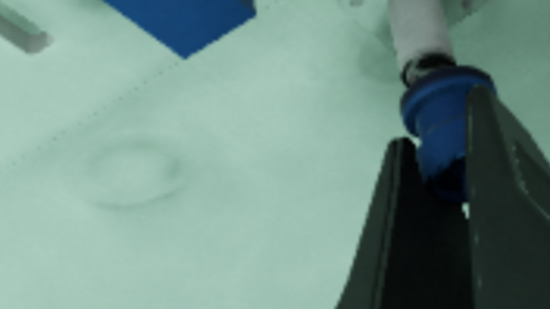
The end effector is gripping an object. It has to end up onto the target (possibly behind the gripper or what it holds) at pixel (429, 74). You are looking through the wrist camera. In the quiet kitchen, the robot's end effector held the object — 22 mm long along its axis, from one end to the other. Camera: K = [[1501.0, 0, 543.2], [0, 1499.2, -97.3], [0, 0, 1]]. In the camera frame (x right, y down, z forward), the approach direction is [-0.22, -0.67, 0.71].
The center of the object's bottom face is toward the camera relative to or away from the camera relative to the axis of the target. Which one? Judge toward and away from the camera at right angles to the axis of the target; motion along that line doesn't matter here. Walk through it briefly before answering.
Leading end at (446, 95), target at (429, 74)
Gap along the axis ≈ 3.2 mm
Pushed straight on, it lands at (442, 78)
Its miss has a component of 7.0 px away from the camera
Scale that way ≈ 4.4 px/mm
Offset = 7.0 / 4.4 = 1.6 mm
=> away

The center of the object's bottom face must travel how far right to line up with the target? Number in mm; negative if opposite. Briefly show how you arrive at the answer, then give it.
Leading end at (446, 95), target at (429, 74)
Gap along the axis ≈ 3.2 mm
Pushed straight on, it lands at (442, 78)
Its miss has a component of 11.6 px right
Scale that way ≈ 6.83 px/mm
Offset = 11.6 / 6.83 = 1.7 mm
=> -1.7

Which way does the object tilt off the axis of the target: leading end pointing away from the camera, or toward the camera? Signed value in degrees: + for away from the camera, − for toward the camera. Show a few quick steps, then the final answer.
Leading end at (446, 95)
10 mm back along its center line: (463, 150)
If it were straight, that would be at (458, 148)
The difference has a component of 2.9 px away from the camera
At about 4.33 px/mm, that's 2.9 / 4.33 = 0.7 mm
Its tail end leans asin(0.7 / 10) = 4° that way, so its leading end points toward the camera
=> -4

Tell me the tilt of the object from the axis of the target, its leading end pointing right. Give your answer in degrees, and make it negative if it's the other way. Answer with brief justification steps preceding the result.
Leading end at (446, 95)
10 mm back along its center line: (463, 150)
If it were straight, that would be at (458, 148)
The difference has a component of 4.1 px right
At about 7.09 px/mm, that's 4.1 / 7.09 = 0.6 mm
Its tail end leans asin(0.6 / 10) = 3° that way, so its leading end points left
=> -3
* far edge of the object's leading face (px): (452, 122)
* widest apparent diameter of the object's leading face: 99 px
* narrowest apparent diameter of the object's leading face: 57 px
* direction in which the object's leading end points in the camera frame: [-0.28, -0.70, 0.66]
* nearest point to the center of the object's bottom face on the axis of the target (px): (433, 90)
